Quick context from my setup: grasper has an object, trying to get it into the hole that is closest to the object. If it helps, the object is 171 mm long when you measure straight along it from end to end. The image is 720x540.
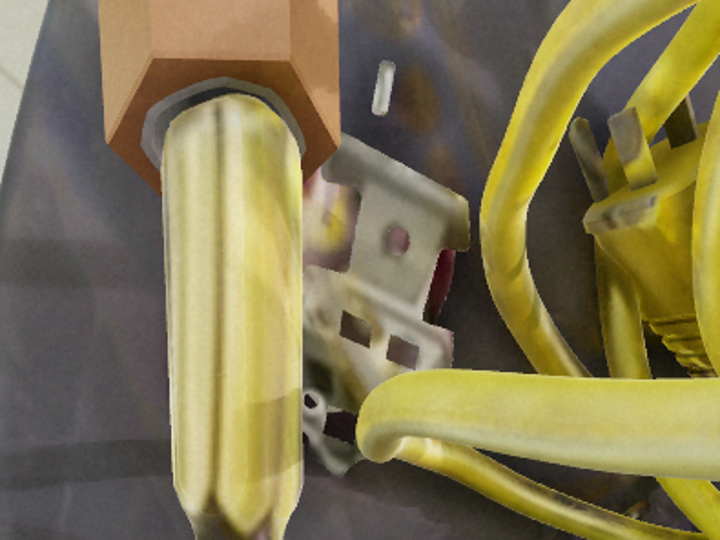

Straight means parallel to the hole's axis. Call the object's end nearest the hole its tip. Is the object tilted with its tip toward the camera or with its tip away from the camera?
It's tilted 4° with its tip toward the camera.

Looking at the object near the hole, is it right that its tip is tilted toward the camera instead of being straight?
Yes

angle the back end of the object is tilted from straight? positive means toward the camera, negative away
-4°

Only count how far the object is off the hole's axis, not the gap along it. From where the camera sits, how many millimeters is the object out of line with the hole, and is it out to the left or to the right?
1 mm, to the right

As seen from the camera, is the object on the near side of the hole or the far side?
near

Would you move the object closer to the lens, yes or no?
No
